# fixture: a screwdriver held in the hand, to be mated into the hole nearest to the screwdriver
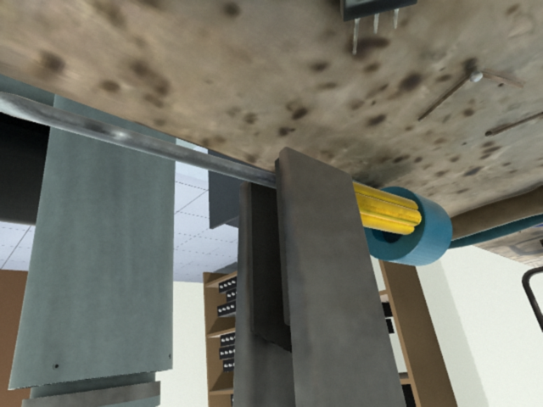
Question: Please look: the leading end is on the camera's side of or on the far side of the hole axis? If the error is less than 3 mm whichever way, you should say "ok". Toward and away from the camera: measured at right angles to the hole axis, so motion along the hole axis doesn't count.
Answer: Camera's side
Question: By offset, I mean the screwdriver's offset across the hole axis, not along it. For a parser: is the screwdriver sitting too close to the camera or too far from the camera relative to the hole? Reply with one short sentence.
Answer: It is too close to the camera.
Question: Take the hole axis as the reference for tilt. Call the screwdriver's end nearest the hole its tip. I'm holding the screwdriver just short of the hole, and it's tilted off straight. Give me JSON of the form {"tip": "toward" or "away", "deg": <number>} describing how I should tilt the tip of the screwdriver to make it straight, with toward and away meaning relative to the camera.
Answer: {"tip": "away", "deg": 6}
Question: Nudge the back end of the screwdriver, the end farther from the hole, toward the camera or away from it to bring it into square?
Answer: Toward the camera
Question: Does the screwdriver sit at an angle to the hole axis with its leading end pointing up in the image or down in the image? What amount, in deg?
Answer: Up, 3°
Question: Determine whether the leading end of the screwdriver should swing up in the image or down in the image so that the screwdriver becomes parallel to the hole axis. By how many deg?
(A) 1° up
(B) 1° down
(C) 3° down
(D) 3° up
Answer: C
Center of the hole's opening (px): (388, 222)
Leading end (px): (406, 217)
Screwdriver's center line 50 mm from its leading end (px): (330, 197)
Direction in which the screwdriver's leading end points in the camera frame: [0.81, 0.18, 0.56]
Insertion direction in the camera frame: [0.74, 0.20, 0.65]
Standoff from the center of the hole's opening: 1.5 mm
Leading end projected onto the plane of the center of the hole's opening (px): (408, 218)
